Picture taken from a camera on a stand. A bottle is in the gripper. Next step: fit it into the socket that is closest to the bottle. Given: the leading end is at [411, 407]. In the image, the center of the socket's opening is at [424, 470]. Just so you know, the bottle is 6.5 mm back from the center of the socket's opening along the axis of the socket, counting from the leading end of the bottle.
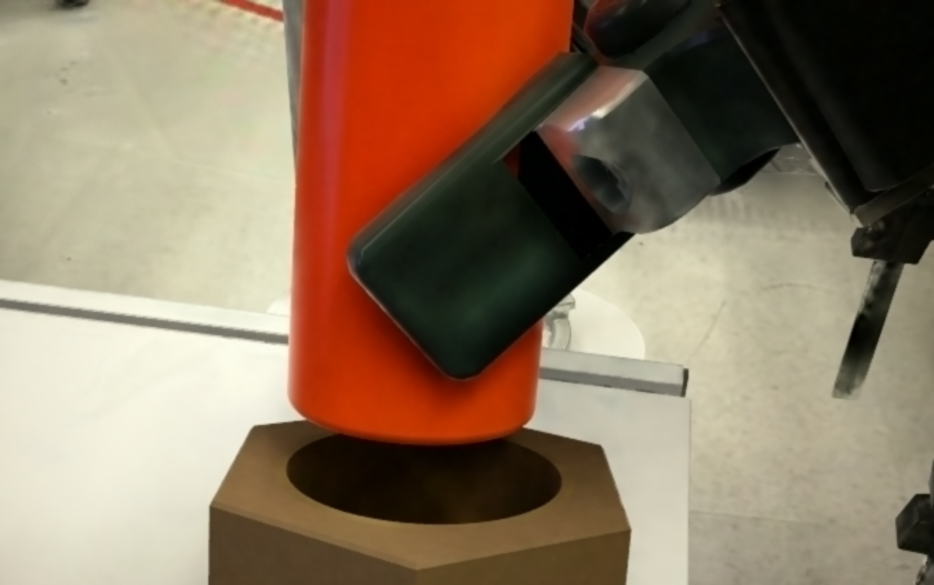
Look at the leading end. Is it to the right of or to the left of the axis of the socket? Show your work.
Leading end at [411, 407], socket at [424, 470]
Gap along the axis ≈ 6.5 mm
Pushed straight in, it lands at [408, 450]
Its miss has a component of 16.9 px to the left
Scale that way ≈ 7.21 px/mm
Offset = 16.9 / 7.21 = 2.3 mm
Final answer: Left
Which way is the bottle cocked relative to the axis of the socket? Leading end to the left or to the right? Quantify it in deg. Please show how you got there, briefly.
Leading end at [411, 407]
50 mm back along its center line: [436, 42]
If it were straight, that would be at [429, 41]
The difference has a component of 6.8 px to the right
At about 7.65 px/mm, that's 6.8 / 7.65 = 0.9 mm
Its rear end leans asin(0.9 / 50) = 1° that way, so its leading end points to the left
Final answer: Left, 1°
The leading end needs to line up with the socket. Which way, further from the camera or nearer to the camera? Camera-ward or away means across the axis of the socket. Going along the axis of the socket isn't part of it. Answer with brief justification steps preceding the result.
Leading end at [411, 407], socket at [424, 470]
Gap along the axis ≈ 6.5 mm
Pushed straight in, it lands at [408, 450]
Its miss has a component of 19.0 px further from the camera
Scale that way ≈ 2.47 px/mm
Offset = 19.0 / 2.47 = 7.7 mm
Final answer: Nearer
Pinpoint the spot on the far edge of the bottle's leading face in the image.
[413, 373]
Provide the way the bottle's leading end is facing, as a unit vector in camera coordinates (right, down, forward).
[-0.08, 0.97, 0.24]
